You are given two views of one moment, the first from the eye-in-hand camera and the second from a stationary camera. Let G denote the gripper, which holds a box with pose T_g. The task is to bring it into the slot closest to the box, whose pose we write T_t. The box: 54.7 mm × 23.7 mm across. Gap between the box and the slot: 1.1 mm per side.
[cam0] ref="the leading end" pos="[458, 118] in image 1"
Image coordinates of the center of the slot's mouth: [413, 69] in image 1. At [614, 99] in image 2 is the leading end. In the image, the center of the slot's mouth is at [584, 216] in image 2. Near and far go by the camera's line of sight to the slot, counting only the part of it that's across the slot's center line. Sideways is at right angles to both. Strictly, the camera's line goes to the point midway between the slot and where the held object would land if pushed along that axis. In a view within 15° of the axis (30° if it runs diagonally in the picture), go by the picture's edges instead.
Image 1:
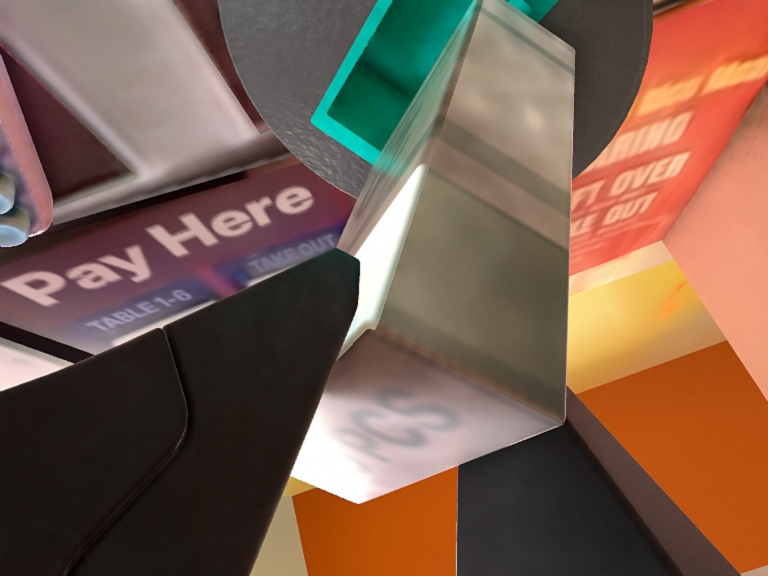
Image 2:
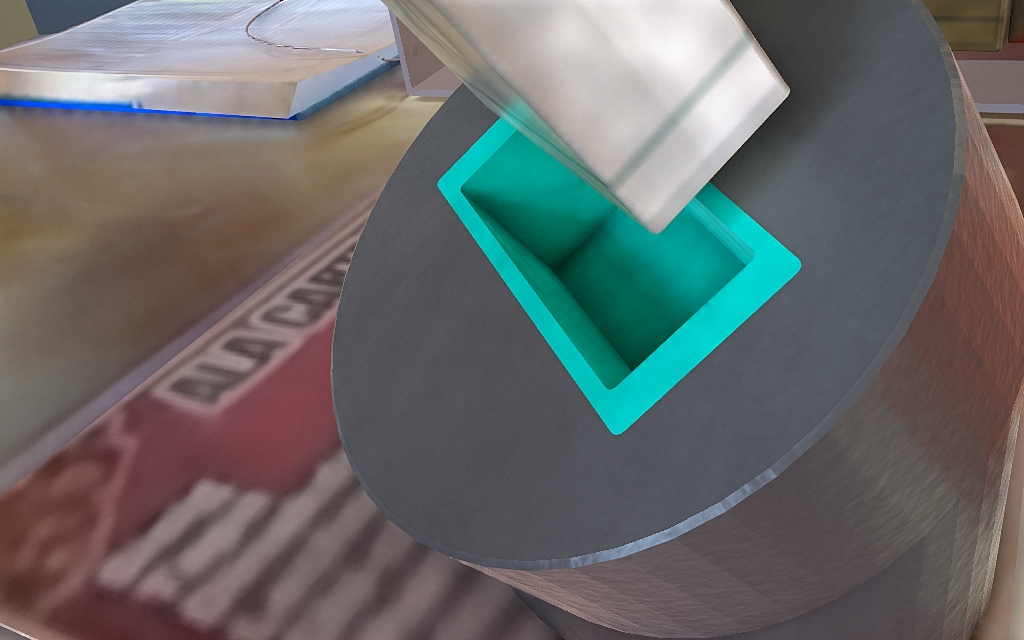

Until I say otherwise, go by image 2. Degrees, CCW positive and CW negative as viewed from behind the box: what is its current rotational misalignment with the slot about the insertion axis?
5°

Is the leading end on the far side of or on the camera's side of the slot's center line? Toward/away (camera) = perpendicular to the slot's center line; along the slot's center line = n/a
Far side

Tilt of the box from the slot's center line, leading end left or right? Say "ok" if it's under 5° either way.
ok
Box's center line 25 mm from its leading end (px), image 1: [439, 180]
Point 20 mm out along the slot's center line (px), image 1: [391, 115]
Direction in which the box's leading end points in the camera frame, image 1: [0.25, -0.75, 0.62]
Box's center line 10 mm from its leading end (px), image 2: [574, 53]
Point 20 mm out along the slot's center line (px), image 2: [505, 138]
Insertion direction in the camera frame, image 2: [0.59, 0.46, 0.67]
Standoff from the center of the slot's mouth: 9.5 mm
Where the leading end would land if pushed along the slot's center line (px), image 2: [647, 138]
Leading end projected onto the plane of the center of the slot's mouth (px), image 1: [465, 96]

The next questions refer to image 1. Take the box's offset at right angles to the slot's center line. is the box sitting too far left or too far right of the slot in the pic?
too far right
